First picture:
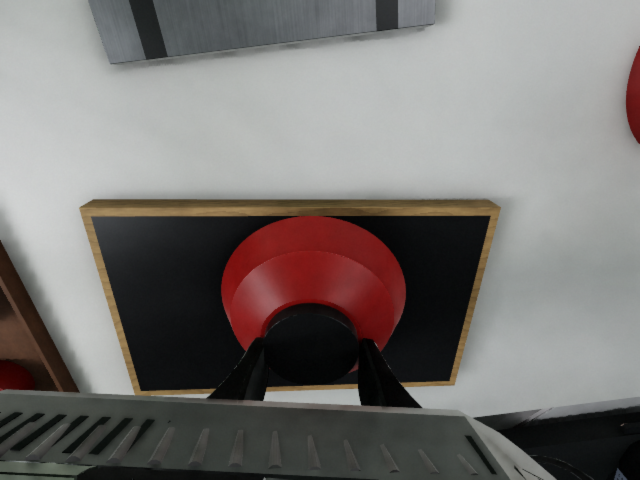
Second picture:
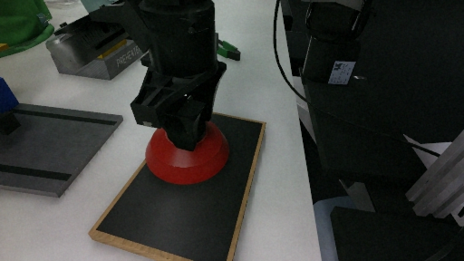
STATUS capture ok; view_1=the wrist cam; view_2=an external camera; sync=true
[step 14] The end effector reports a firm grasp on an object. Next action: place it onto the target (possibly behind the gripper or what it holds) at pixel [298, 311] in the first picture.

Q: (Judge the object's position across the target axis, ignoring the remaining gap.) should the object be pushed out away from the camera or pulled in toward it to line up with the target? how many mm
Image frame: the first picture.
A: pushed out away from the camera, 18.0 mm

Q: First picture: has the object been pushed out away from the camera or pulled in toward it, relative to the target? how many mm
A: pulled in toward the camera, 18.0 mm

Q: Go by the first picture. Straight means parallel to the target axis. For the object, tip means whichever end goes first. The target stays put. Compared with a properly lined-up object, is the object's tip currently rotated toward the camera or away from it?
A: The tip is rotated 2° toward the camera.

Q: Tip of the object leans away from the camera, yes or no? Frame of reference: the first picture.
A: No

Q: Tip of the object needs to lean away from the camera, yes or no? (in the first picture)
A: Yes

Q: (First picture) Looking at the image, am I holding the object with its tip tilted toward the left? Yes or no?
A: No

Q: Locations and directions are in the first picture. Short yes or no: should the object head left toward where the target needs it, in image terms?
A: Yes

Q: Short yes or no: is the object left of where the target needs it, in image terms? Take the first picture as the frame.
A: No

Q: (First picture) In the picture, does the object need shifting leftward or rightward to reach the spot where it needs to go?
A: It needs shifting leftward.
